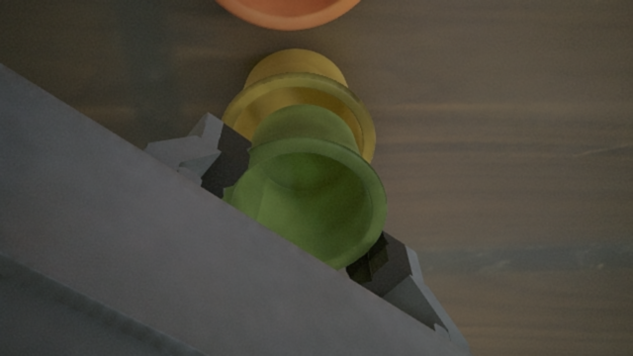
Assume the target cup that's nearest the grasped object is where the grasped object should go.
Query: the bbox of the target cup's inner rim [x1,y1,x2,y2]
[230, 87, 363, 199]
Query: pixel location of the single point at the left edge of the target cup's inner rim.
(230,148)
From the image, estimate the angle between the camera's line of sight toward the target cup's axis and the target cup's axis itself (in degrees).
33
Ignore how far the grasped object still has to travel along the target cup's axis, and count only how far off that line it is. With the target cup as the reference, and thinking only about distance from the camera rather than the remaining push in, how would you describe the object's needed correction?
Further from the camera
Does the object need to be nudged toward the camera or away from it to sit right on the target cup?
Away from it
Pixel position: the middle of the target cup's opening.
(297,147)
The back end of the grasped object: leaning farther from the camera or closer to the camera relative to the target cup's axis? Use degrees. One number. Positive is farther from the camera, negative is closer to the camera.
-3
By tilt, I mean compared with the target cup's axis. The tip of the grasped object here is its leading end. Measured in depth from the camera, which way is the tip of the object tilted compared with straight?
Away from the camera
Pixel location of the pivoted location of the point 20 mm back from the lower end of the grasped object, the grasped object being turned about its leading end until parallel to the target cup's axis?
(304,184)
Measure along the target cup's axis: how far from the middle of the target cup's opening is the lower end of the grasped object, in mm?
3.3 mm
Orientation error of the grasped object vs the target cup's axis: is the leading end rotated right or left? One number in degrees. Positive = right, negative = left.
2
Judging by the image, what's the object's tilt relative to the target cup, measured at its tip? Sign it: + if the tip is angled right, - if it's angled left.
2°
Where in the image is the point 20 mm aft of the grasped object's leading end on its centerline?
(302,181)
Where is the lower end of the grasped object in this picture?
(303,150)
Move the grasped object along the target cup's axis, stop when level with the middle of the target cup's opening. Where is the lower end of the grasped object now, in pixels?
(303,145)
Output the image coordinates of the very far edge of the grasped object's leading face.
(304,193)
